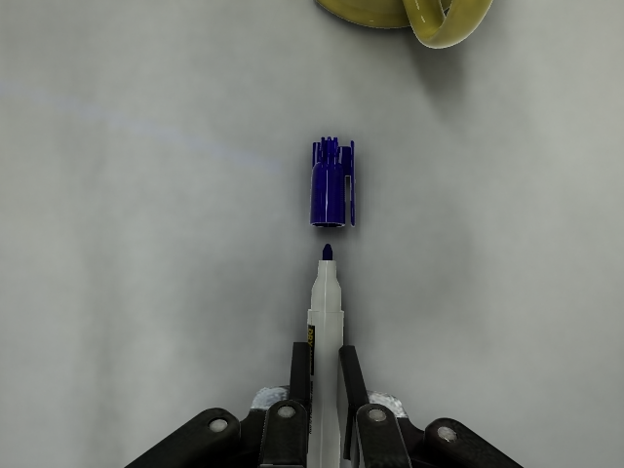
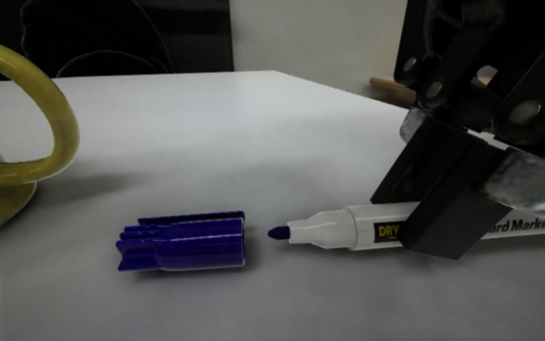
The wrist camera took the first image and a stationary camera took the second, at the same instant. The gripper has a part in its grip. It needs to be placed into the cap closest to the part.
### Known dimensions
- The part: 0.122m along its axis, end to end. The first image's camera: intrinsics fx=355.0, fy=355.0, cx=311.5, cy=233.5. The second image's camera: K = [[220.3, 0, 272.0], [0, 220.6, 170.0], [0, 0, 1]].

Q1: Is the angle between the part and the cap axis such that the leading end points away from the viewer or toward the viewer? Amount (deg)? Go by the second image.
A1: away, 1°
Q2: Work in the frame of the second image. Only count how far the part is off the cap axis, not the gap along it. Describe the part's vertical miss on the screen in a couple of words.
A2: Too far up
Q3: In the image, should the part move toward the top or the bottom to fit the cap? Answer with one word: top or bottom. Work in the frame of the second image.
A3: bottom
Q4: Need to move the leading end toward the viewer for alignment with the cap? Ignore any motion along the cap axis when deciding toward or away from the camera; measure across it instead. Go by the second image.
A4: no
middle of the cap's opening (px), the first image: (327, 224)
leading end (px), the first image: (327, 243)
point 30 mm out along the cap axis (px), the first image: (325, 293)
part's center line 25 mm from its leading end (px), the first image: (326, 302)
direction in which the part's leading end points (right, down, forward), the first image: [0.04, -0.99, 0.12]
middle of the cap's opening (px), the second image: (243, 241)
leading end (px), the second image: (267, 234)
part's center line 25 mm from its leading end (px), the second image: (338, 228)
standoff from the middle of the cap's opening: 8.3 mm
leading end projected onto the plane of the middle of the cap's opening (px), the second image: (243, 235)
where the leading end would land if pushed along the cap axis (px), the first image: (328, 224)
